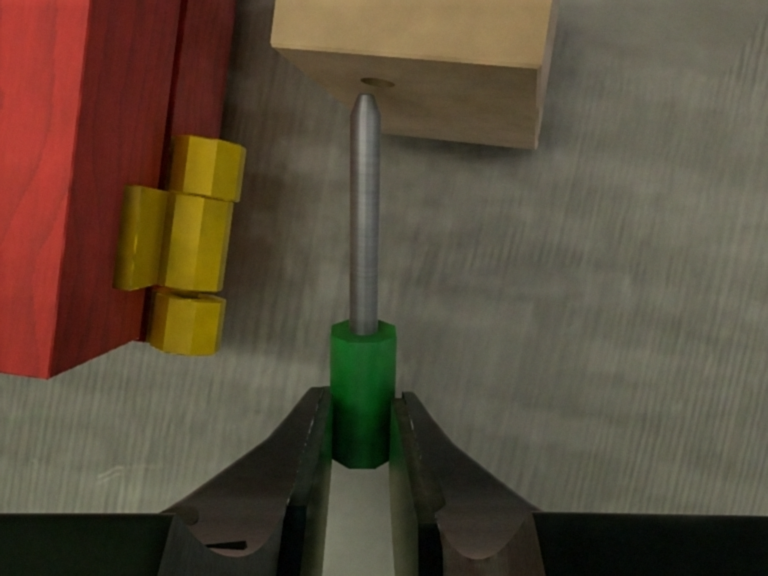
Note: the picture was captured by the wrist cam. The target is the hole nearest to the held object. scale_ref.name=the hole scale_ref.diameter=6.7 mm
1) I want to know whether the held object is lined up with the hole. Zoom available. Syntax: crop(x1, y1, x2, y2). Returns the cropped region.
crop(260, 50, 480, 270)
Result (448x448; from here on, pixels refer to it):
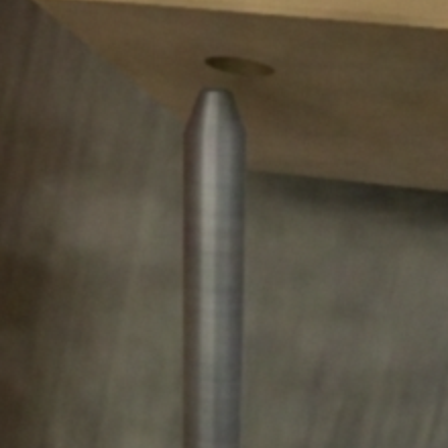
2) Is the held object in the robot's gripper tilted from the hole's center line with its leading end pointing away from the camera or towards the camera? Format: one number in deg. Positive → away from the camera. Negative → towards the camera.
-13
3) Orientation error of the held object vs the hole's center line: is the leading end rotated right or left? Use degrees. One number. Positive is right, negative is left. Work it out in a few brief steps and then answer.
Leading end at [215, 88]
30 mm back along its center line: [212, 400]
If it were straight, that would be at [172, 407]
The difference has a component of 39.2 px right
At about 10.28 px/mm, that's 39.2 / 10.28 = 3.8 mm
Its tail end leans asin(3.8 / 30) = 7° that way, so its leading end points left
Answer: -7
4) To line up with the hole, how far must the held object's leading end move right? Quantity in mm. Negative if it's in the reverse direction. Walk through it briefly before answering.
Leading end at [215, 88], hole at [239, 66]
Gap along the axis ≈ 2.4 mm
Pushed straight in, it lands at [219, 61]
Its miss has a component of 20.8 px left
Scale that way ≈ 10.75 px/mm
Offset = 20.8 / 10.75 = 1.9 mm
Answer: 1.9
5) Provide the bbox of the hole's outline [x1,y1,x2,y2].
[204, 56, 275, 75]
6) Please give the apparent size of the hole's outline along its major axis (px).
72
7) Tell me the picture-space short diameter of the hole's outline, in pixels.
16
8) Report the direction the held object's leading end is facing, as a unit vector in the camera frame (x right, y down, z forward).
[0.02, -0.95, -0.31]
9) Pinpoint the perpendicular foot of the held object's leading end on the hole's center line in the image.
[236, 92]
